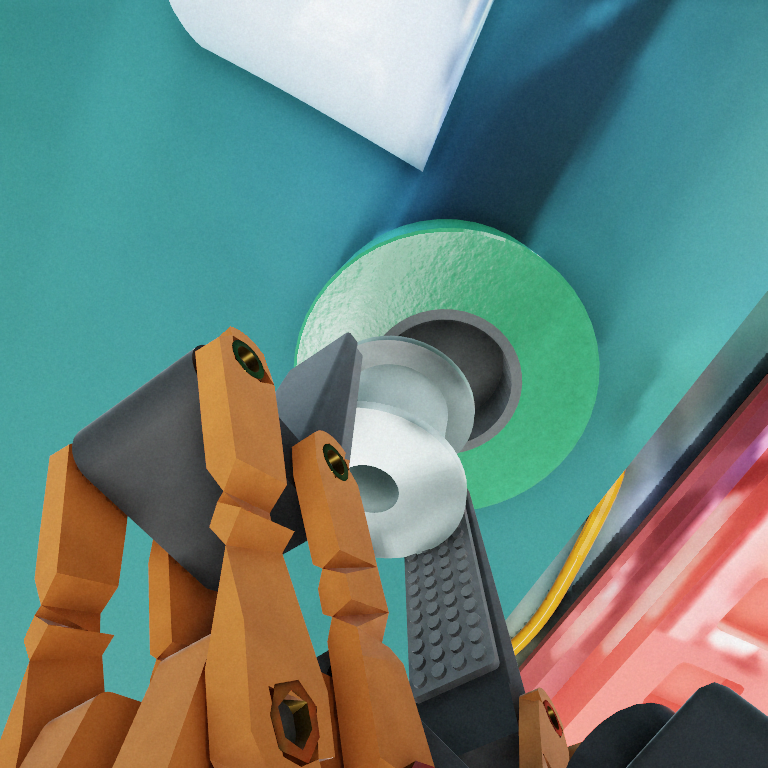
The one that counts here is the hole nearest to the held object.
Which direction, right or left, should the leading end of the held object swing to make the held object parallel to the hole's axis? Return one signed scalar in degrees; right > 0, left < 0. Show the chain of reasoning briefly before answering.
Leading end at [395, 406]
30 mm back along its center line: [376, 465]
If it were straight, that would be at [389, 452]
The difference has a component of 13.2 px left
At about 3.71 px/mm, that's 13.2 / 3.71 = 3.6 mm
Its back end leans asin(3.6 / 30) = 7° that way, so its leading end points right
=> -7

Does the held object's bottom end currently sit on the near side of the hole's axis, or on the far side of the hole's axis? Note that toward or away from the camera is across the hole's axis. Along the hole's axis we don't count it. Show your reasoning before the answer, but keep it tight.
Leading end at [395, 406], hole at [442, 385]
Gap along the axis ≈ 32.2 mm
Pushed straight in, it lands at [400, 371]
Its miss has a component of 12.5 px to the near side
Scale that way ≈ 2.48 px/mm
Offset = 12.5 / 2.48 = 5.0 mm
=> near side

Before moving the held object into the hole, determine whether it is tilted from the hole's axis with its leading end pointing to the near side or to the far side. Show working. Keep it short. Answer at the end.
If it were straight, the held object would be seen about 24° from end-on
It's seen about 34° from end-on
Its back end leans 34 - 24 = 10° to the far side, so its leading end points to the near side
=> near side

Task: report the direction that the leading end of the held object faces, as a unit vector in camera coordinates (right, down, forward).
[0.20, -0.50, 0.84]
